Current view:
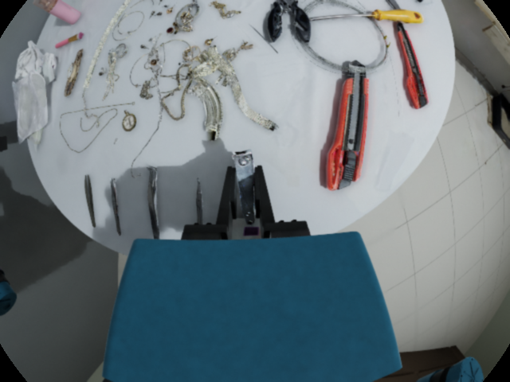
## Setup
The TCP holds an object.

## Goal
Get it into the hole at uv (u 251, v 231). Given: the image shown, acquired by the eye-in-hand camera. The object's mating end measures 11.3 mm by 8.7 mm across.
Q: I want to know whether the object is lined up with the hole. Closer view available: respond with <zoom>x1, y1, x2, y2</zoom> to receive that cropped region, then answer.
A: <zoom>200, 160, 300, 260</zoom>
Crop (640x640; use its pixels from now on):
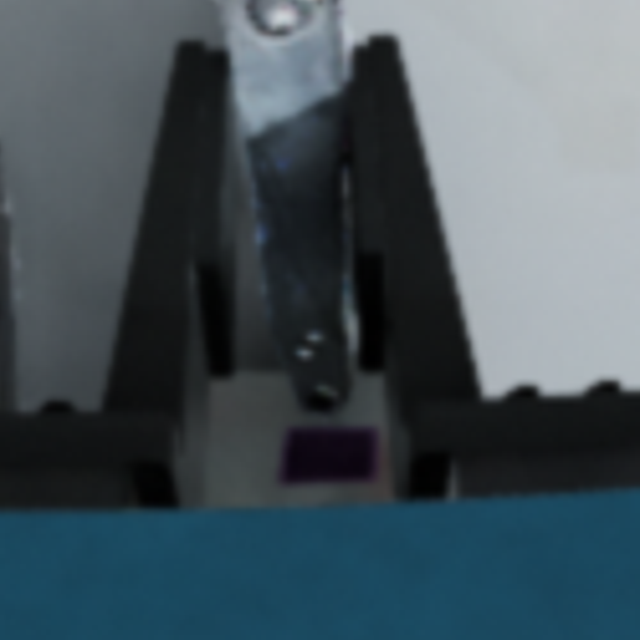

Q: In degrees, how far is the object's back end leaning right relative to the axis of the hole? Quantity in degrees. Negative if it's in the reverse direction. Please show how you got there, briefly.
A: Leading end at (322, 407)
50 mm back along its center line: (296, 124)
If it were straight, that would be at (292, 149)
The difference has a component of 5.7 px right
At about 7.38 px/mm, that's 5.7 / 7.38 = 0.8 mm
Its back end leans asin(0.8 / 50) = 1° that way, so its leading end points left
Final answer: 1

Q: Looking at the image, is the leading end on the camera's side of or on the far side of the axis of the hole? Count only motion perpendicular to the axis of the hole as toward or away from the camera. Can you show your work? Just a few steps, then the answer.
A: Leading end at (322, 407), hole at (329, 455)
Gap along the axis ≈ 1.0 mm
Pushed straight in, it lands at (322, 411)
Its miss has a component of 44.8 px away from the camera
Scale that way ≈ 4.66 px/mm
Offset = 44.8 / 4.66 = 9.6 mm
Final answer: Far side

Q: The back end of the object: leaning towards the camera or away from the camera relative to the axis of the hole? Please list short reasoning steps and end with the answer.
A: If it were straight, the object would be seen about 44° from end-on
It's seen about 51° from end-on
Its back end leans 51 - 44 = 7° away from the camera, so its leading end points towards the camera
Final answer: Away

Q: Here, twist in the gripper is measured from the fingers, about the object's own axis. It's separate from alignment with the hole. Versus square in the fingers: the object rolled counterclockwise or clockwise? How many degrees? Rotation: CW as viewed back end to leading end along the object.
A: 0 deg

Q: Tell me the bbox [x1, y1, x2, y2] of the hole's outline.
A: [283, 430, 374, 481]

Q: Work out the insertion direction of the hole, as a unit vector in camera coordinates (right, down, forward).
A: [0.06, 0.80, 0.60]

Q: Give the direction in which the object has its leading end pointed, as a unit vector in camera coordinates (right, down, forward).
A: [0.06, 0.87, 0.49]

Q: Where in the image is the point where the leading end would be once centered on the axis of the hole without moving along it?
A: (329, 451)

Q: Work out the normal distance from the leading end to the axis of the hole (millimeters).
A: 9.6 mm
